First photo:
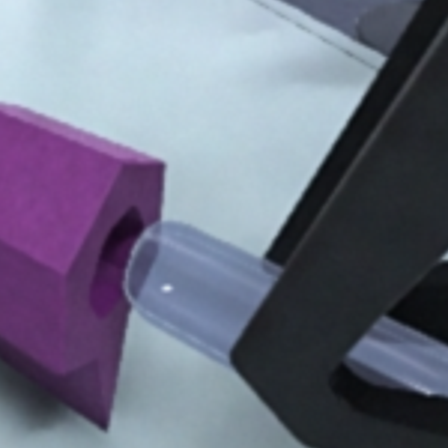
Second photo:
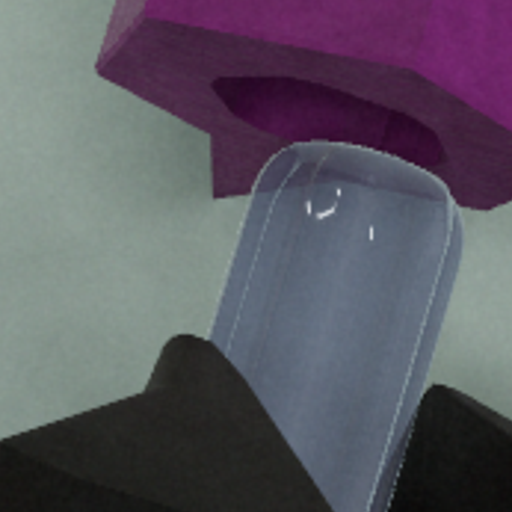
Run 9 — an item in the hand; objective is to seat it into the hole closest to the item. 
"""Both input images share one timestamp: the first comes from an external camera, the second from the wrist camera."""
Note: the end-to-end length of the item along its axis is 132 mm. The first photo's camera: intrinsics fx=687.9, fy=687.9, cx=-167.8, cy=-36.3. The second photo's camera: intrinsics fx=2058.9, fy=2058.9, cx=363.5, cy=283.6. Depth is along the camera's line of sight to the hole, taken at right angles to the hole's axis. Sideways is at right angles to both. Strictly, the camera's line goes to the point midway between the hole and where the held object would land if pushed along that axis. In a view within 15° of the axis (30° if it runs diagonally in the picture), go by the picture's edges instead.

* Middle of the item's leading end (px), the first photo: (136, 257)
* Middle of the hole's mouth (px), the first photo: (117, 262)
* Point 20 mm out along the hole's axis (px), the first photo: (239, 324)
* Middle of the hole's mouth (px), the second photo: (330, 122)
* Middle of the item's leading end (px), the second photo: (376, 159)
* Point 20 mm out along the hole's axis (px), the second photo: (264, 350)
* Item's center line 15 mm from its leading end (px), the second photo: (326, 326)
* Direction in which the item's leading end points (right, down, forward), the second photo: [0.28, -0.94, 0.18]
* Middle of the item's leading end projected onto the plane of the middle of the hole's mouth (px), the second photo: (380, 146)
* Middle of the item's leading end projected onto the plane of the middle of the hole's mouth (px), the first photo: (130, 254)
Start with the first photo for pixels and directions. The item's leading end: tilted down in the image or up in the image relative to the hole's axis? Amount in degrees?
1° up
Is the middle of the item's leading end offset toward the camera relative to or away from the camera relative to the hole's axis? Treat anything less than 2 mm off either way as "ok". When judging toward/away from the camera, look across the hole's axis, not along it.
Away
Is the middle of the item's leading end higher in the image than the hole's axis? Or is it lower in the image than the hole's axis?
Higher
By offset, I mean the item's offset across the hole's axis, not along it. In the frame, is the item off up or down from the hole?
up
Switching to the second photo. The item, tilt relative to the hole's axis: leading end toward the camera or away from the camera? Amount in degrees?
1° toward
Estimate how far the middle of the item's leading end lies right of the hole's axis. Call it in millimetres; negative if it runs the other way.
4.6
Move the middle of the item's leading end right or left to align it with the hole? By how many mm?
4.6 mm left
